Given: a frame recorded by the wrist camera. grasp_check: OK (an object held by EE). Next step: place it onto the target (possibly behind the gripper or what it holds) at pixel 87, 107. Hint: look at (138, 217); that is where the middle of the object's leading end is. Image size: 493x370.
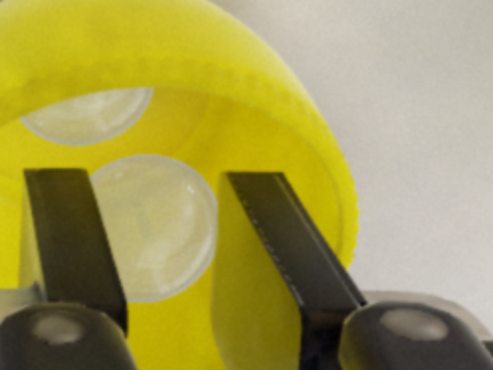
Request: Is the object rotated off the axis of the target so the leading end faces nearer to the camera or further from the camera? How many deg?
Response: 9° further
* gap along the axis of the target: 23 mm
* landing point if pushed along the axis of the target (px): (108, 103)
